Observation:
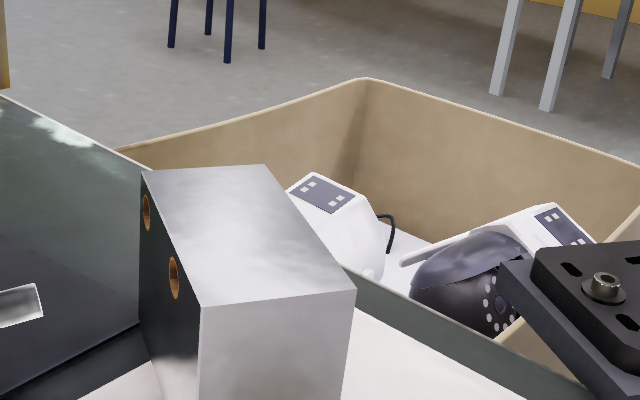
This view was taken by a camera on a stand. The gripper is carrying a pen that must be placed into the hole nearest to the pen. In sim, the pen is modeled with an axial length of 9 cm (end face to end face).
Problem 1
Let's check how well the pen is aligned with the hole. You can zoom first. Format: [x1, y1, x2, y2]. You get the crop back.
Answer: [0, 140, 260, 400]
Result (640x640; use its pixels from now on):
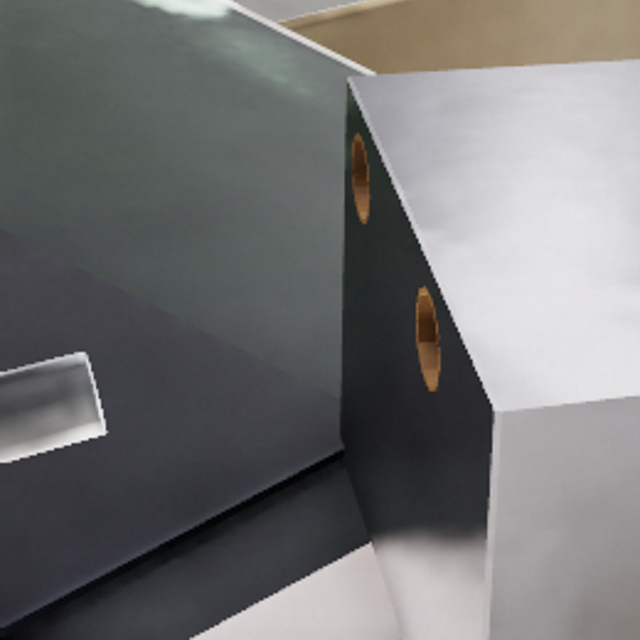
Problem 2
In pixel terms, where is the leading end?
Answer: [95, 392]
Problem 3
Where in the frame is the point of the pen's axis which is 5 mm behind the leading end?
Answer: [48, 405]
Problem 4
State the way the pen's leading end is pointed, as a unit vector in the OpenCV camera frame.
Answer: [0.93, -0.24, 0.29]
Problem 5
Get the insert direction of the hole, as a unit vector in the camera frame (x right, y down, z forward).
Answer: [0.93, -0.07, 0.37]
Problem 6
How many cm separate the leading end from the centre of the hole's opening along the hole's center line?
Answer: 3.5 cm
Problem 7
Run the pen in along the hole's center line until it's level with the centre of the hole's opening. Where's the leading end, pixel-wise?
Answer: [418, 357]
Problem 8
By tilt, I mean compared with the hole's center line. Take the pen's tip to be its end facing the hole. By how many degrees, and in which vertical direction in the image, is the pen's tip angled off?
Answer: 9.5° up
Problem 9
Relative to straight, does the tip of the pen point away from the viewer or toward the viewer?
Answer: toward
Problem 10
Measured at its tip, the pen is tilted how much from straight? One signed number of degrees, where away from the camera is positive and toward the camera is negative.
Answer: -5.7°
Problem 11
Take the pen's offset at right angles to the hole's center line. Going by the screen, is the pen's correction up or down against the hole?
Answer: The correction is up on the screen.
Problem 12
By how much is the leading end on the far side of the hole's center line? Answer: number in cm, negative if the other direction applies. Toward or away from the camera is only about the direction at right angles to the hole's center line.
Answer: 0.6
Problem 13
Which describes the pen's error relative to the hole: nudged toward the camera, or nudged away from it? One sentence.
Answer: It's nudged away from the camera.
